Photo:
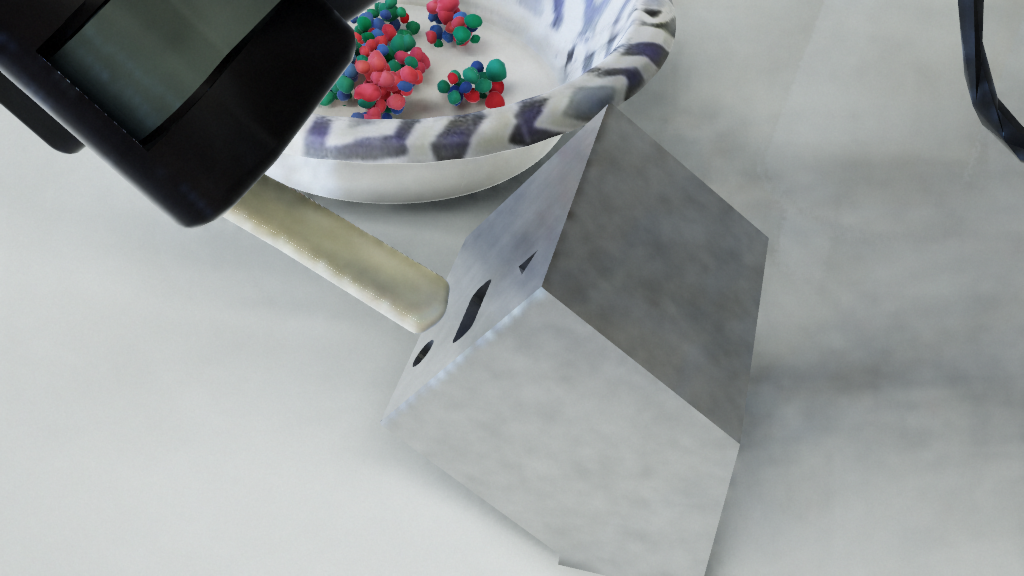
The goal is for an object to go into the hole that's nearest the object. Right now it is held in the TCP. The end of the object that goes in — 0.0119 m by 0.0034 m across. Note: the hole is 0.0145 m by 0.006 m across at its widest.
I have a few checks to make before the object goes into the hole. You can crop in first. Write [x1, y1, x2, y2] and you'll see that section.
[190, 90, 530, 430]
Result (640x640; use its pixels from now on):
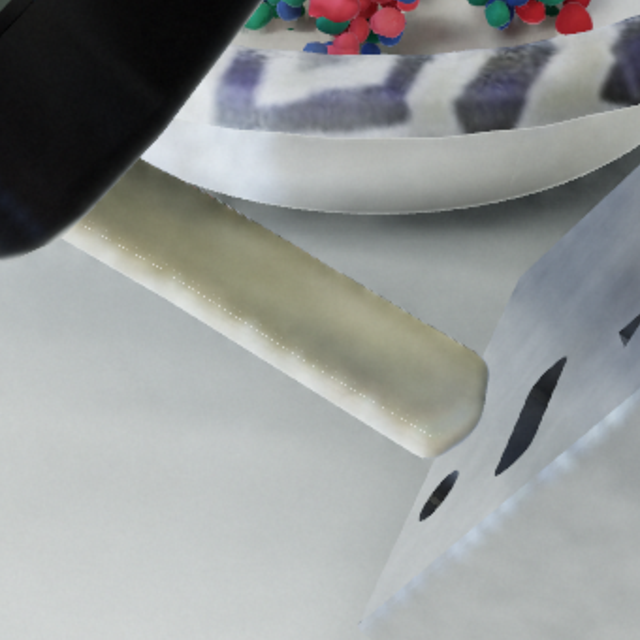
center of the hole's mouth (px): (531, 415)
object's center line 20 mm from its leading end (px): (286, 304)
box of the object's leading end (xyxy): [455, 379, 502, 464]
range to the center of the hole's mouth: 20.3 cm
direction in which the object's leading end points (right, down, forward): [0.85, 0.52, 0.13]
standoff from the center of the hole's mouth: 3.2 mm
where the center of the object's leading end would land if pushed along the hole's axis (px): (507, 442)
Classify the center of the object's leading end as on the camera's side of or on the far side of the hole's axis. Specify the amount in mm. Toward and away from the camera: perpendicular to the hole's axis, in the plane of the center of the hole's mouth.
0.9 mm to the far side
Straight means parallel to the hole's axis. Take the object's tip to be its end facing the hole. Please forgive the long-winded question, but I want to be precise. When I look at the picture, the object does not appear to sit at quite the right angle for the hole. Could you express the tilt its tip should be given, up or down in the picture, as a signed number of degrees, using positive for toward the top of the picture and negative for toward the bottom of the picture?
-6°
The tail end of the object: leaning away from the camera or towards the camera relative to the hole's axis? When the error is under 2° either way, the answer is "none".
away
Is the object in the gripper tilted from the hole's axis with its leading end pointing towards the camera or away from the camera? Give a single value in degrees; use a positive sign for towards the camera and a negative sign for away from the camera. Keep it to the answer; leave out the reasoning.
7
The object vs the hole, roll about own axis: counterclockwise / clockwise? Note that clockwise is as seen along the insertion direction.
clockwise
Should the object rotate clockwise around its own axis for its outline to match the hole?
no
